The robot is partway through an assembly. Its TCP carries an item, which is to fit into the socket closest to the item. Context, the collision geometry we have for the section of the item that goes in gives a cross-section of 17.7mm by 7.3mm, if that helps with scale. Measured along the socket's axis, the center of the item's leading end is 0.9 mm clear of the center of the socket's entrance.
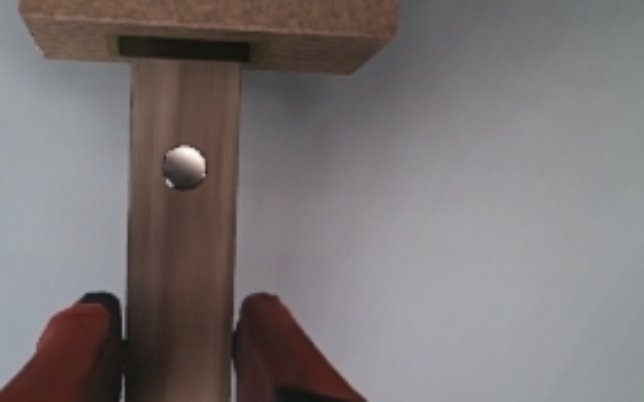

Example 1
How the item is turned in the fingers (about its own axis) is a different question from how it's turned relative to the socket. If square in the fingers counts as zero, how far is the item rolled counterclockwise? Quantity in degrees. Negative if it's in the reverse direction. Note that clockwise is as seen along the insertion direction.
-7
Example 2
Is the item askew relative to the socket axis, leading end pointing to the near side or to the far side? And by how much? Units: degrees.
near side, 7°
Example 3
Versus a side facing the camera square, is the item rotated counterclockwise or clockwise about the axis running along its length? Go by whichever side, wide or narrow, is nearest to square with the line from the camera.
clockwise
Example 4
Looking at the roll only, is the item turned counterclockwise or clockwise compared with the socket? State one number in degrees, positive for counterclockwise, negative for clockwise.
-6
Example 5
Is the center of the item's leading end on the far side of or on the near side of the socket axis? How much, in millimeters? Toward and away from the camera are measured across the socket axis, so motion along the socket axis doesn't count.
far side, 3.4 mm
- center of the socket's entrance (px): (186, 49)
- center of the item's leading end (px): (185, 60)
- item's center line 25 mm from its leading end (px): (181, 210)
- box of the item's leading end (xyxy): [130, 54, 242, 66]
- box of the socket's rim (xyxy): [115, 35, 260, 62]
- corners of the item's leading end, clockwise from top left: (133, 54), (242, 60), (232, 66), (130, 60)
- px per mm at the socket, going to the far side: 1.7
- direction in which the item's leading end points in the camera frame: [0.03, -1.00, -0.08]
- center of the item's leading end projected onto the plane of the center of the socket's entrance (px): (185, 55)
